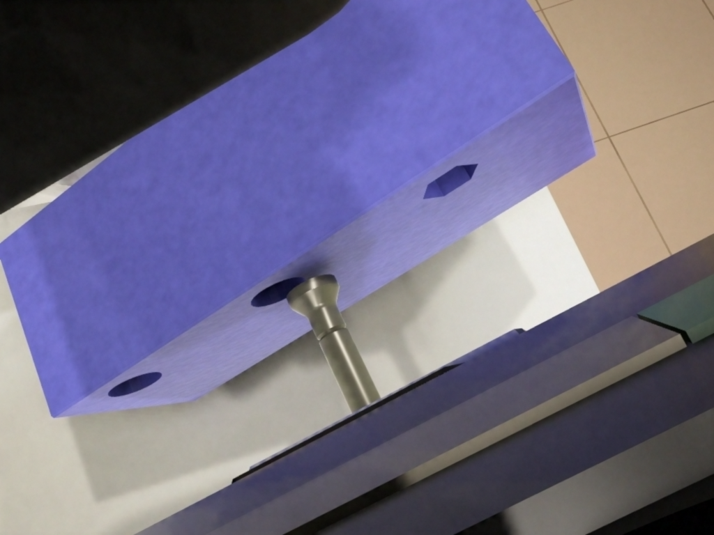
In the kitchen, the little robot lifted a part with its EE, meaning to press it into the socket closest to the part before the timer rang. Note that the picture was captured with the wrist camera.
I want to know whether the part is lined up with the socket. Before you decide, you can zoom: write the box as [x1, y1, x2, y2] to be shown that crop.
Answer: [180, 200, 410, 430]
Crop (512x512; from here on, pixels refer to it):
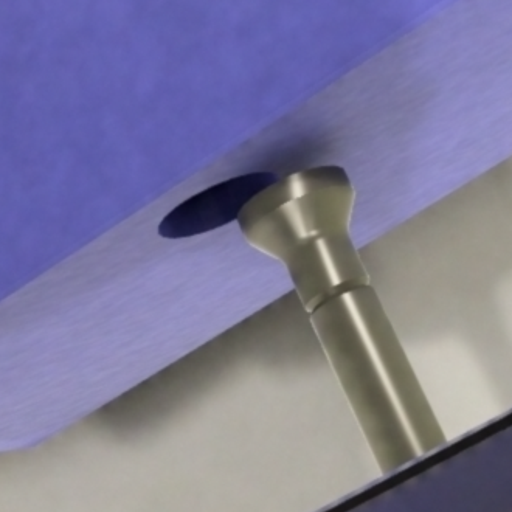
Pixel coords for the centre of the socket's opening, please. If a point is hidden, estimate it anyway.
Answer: (219, 205)
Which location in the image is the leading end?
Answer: (289, 191)
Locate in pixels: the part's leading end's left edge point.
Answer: (235, 216)
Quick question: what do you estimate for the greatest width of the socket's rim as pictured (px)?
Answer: 133
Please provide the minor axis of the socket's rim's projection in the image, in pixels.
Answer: 40
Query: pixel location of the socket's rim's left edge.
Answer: (158, 234)
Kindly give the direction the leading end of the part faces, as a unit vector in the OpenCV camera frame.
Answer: [-0.43, -0.85, 0.32]
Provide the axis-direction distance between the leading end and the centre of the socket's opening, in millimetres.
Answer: 1.7
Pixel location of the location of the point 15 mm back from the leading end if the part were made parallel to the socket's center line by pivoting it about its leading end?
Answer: (364, 347)
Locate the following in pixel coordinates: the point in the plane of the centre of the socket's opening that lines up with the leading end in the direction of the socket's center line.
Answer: (281, 173)
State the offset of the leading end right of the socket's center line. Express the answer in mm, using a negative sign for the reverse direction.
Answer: 5.9
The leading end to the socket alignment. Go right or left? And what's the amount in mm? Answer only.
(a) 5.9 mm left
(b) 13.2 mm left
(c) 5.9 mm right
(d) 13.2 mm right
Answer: a
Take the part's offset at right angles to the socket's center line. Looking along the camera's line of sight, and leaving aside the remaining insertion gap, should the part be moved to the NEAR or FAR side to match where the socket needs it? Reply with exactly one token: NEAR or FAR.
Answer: FAR
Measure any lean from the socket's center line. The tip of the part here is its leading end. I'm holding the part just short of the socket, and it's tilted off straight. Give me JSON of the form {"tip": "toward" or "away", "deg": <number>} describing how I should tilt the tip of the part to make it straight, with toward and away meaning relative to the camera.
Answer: {"tip": "toward", "deg": 2}
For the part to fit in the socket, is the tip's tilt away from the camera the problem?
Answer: Yes
